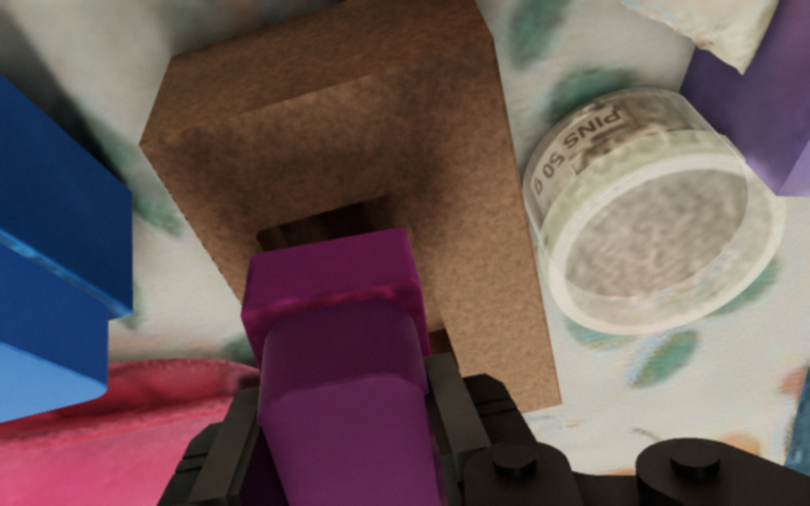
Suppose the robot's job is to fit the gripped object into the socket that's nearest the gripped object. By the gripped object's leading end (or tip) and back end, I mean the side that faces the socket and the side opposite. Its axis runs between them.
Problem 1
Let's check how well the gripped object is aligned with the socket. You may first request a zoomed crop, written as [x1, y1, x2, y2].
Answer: [140, 6, 640, 506]
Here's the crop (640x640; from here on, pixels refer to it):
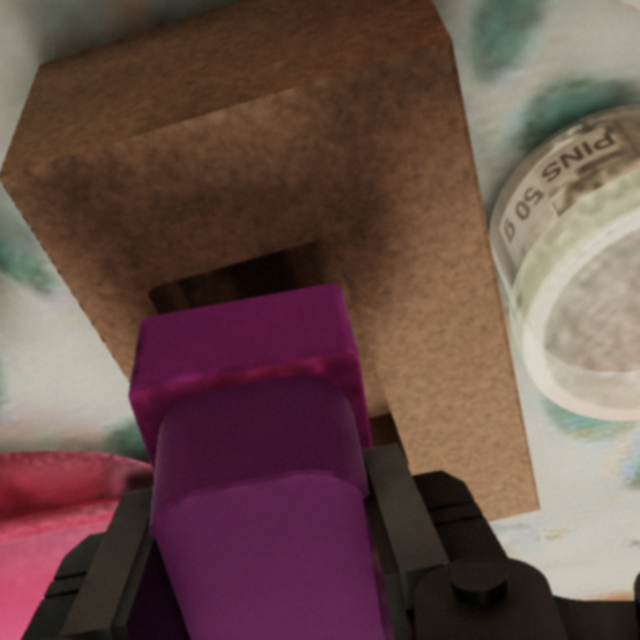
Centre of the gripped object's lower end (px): (275, 455)
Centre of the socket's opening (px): (293, 389)
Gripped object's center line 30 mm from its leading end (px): (287, 593)
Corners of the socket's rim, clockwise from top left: (144, 289), (329, 236), (410, 468), (266, 505)
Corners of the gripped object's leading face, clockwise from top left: (136, 318), (340, 280), (386, 565), (223, 596)
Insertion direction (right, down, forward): [-0.11, -0.65, 0.75]
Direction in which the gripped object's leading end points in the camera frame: [-0.12, -0.51, 0.85]
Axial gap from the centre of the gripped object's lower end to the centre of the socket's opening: 0.018 m
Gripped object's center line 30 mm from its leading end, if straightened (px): (286, 616)
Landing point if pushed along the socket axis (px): (271, 382)
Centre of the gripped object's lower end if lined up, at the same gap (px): (300, 462)
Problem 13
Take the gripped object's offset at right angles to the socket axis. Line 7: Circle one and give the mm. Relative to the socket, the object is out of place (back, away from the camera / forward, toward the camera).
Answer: Forward, toward the camera, 2 mm
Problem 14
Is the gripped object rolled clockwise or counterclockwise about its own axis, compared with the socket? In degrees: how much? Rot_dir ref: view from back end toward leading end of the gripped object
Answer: Clockwise, 8°
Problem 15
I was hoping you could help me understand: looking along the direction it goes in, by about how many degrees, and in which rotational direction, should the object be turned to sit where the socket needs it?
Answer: 8° counterclockwise
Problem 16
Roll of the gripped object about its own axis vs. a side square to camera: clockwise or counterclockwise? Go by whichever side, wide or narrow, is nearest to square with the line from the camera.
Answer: Counterclockwise
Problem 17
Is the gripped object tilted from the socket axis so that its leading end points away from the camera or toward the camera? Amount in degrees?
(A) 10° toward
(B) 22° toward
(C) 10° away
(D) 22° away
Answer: C
